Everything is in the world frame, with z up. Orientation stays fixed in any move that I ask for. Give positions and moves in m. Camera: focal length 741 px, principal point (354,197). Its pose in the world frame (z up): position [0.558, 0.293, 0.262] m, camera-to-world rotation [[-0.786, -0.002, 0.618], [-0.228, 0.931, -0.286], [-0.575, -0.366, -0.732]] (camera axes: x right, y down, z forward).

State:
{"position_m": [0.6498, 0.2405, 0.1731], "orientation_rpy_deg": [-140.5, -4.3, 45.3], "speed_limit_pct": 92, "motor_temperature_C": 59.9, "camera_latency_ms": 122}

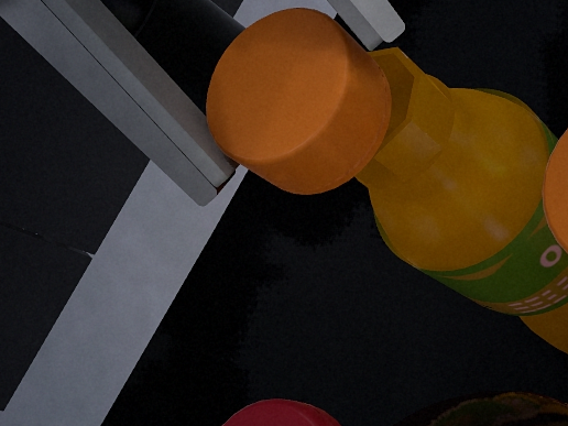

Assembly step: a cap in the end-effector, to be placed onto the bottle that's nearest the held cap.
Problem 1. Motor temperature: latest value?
59.9 C
